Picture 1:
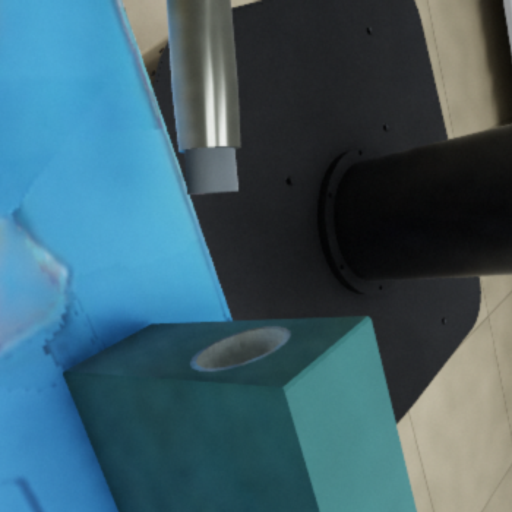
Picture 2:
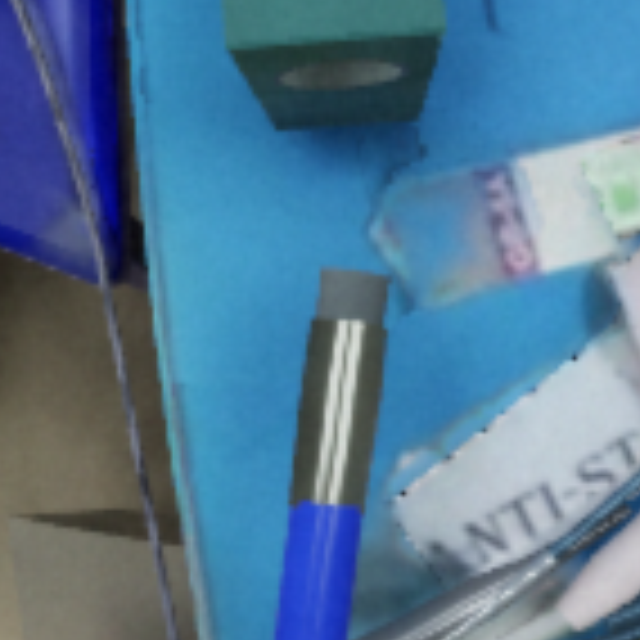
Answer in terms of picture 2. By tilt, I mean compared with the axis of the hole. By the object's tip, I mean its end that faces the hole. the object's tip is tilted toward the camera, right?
no
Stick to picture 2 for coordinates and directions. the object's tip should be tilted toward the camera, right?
yes
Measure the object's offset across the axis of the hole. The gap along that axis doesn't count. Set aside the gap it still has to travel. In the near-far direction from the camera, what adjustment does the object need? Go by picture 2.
Move it farther from the camera.
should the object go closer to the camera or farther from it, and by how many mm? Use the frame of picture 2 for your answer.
farther from the camera, 4.2 mm
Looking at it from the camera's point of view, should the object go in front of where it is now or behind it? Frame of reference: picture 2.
behind
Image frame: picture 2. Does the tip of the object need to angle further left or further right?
Further left
